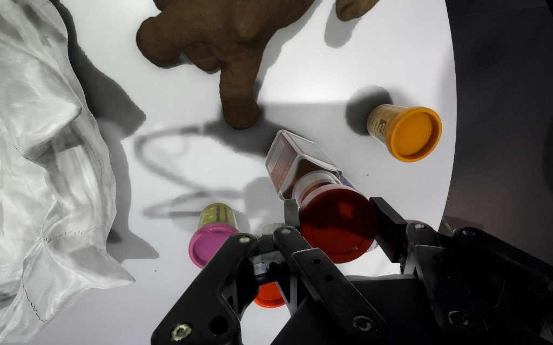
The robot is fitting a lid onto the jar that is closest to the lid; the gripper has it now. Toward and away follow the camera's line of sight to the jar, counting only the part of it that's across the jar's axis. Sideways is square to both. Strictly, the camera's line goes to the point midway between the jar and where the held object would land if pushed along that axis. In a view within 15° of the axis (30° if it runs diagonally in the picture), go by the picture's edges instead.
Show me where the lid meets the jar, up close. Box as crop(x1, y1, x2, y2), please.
crop(250, 130, 400, 280)
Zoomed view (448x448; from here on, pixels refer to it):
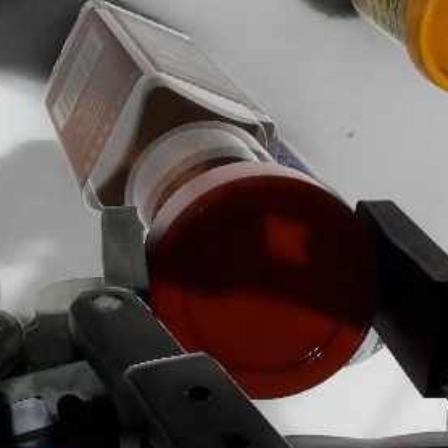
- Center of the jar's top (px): (218, 219)
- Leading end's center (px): (249, 268)
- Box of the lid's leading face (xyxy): [140, 161, 357, 371]
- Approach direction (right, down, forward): [-0.19, -0.40, 0.90]
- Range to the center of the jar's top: 19.9 cm
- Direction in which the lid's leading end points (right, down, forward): [-0.01, -0.14, 0.99]
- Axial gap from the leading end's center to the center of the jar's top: 2.84 cm
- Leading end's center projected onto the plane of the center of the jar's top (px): (203, 201)
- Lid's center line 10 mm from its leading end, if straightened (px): (268, 297)

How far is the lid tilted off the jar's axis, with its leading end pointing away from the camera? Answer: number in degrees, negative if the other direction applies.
19

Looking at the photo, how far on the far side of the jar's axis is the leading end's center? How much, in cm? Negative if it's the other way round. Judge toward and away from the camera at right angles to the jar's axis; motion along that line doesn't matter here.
-0.67

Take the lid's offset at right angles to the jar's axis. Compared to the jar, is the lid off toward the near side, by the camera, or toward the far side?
Toward the near side, 6.7 mm.
